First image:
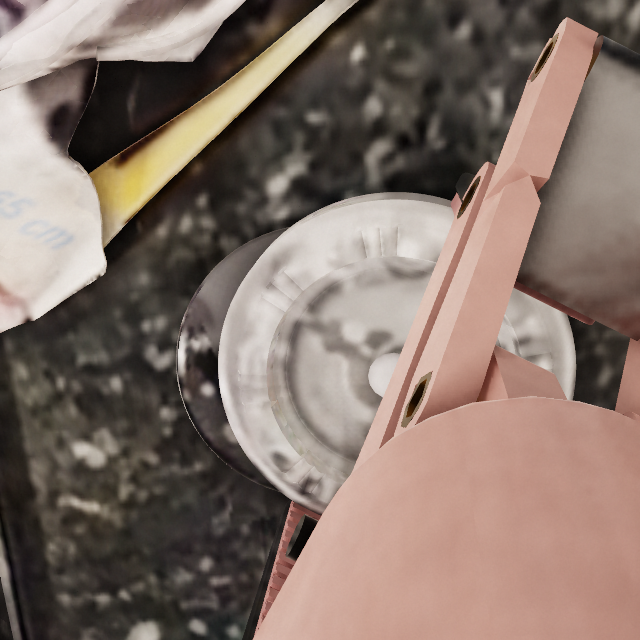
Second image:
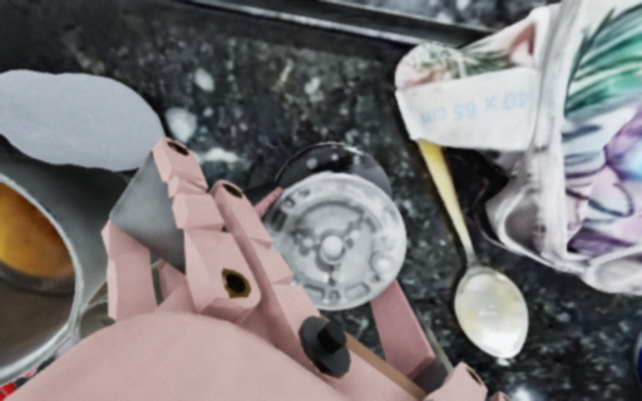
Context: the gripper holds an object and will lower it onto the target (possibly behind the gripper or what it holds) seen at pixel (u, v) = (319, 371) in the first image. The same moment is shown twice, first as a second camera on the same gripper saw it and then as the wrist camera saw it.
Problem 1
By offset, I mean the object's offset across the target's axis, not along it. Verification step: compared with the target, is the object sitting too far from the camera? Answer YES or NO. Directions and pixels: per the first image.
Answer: NO

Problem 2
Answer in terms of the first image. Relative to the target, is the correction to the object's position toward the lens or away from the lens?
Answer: Away from the lens

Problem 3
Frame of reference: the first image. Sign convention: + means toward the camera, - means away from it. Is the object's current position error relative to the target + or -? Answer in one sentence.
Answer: The error is +.

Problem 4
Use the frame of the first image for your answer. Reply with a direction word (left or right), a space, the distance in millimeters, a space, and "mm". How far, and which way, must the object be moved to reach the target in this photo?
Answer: left 18 mm

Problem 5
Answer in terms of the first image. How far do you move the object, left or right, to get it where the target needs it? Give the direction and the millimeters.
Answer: 18 mm left

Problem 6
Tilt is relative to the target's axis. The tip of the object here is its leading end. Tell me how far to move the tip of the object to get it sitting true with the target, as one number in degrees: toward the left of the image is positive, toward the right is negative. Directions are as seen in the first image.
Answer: 4°

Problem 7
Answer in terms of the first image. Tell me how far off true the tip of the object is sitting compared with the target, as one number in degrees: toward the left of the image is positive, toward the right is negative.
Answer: -4°

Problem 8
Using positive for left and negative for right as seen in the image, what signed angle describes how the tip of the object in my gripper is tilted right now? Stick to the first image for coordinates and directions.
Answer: -4°
